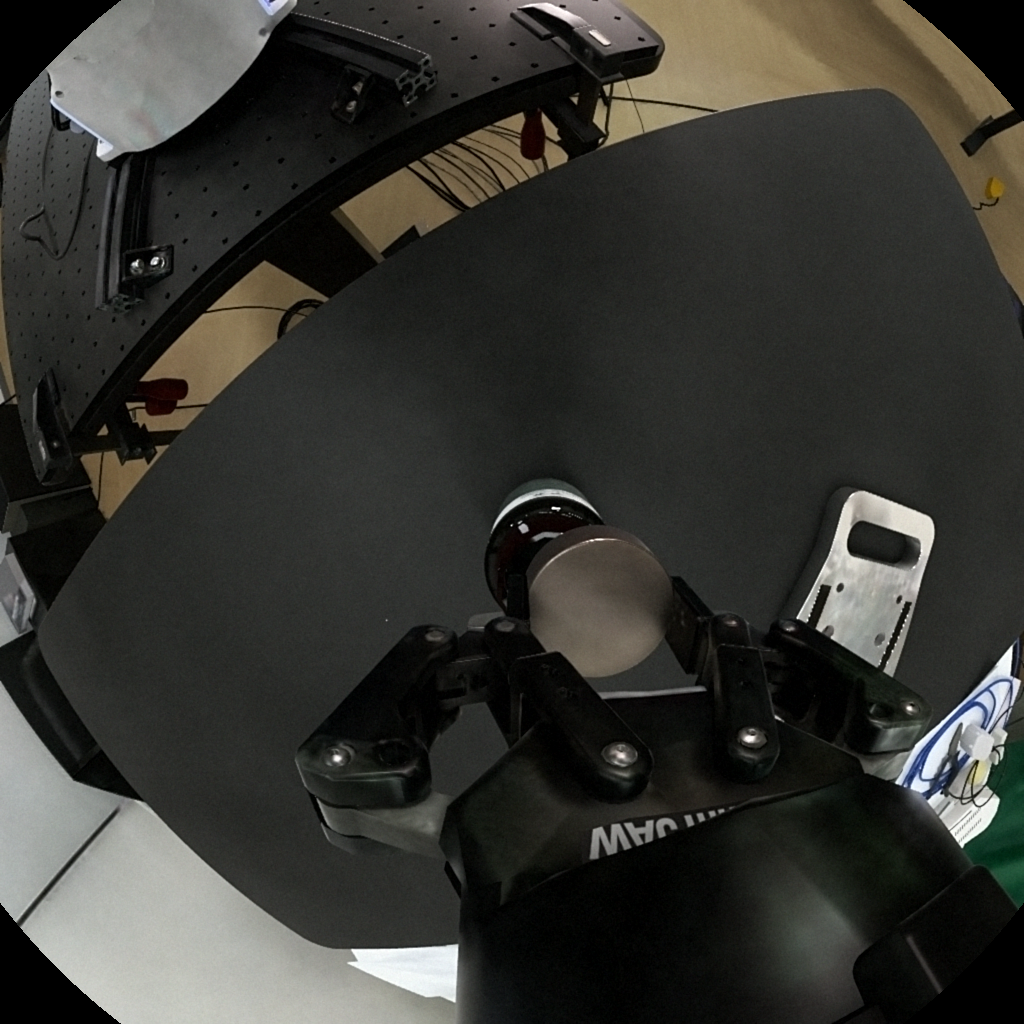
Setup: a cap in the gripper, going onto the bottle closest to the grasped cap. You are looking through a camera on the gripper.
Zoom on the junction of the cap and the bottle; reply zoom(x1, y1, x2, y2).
zoom(450, 400, 760, 710)
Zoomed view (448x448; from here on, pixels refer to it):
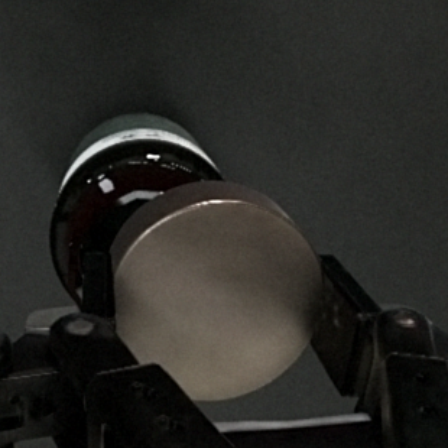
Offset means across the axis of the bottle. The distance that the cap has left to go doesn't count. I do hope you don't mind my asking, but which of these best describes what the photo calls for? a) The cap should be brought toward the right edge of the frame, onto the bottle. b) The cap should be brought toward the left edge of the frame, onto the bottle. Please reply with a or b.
b
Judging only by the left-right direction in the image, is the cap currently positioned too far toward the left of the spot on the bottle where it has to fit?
No
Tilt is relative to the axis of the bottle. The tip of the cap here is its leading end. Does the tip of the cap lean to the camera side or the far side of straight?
It leans to the camera side, by 3°.
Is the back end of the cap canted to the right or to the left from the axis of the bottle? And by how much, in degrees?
1° right
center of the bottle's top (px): (151, 272)
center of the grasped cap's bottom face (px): (206, 279)
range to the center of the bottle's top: 18.2 cm
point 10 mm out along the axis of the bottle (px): (154, 286)
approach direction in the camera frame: [0.04, -0.20, 0.98]
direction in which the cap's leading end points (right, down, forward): [0.00, -0.23, 0.97]
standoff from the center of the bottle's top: 11 mm
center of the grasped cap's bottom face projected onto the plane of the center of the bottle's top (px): (200, 264)
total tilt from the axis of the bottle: 3°
